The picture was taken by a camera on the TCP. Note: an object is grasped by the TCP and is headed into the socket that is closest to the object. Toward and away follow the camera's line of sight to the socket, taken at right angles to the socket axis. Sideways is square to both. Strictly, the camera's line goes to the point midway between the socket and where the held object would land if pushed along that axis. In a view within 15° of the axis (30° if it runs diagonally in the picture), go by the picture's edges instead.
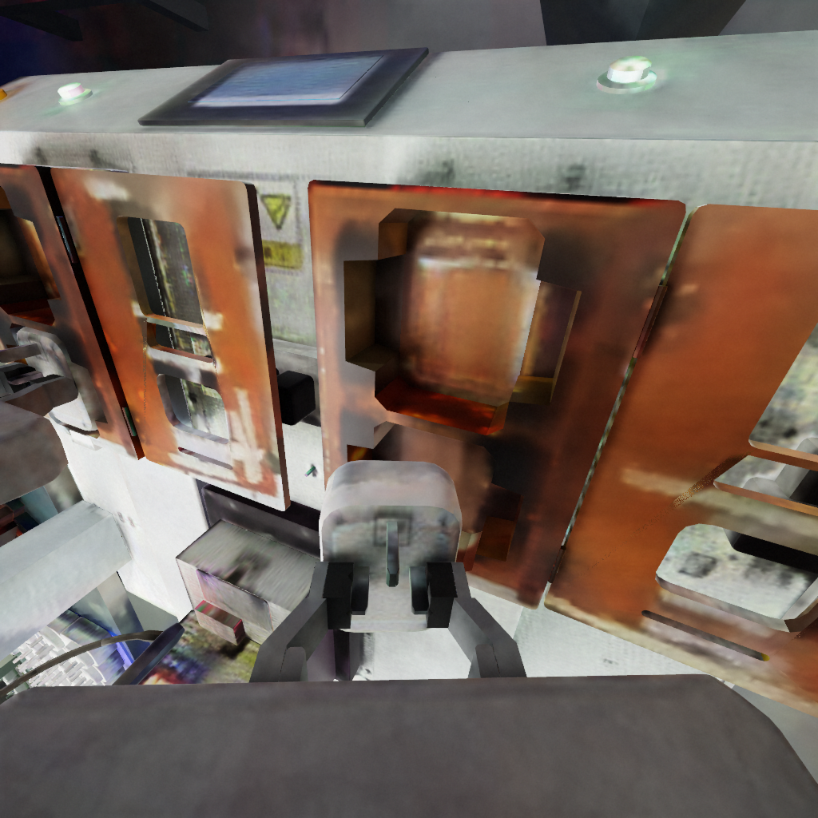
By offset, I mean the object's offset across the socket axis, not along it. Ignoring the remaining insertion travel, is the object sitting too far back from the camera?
Yes.
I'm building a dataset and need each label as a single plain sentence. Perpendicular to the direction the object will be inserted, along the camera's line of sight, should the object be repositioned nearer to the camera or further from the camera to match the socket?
It should be repositioned nearer to the camera.
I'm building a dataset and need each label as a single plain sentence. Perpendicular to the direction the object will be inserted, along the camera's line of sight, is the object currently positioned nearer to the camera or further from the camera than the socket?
It is positioned further from the camera.
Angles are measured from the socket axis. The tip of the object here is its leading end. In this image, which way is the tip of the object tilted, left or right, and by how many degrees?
Left, 23 degrees
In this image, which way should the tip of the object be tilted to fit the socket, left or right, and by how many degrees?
Right, 23 degrees
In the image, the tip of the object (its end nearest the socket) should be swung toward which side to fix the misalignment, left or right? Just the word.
right
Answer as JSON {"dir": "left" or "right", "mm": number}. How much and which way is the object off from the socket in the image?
{"dir": "left", "mm": 10.2}
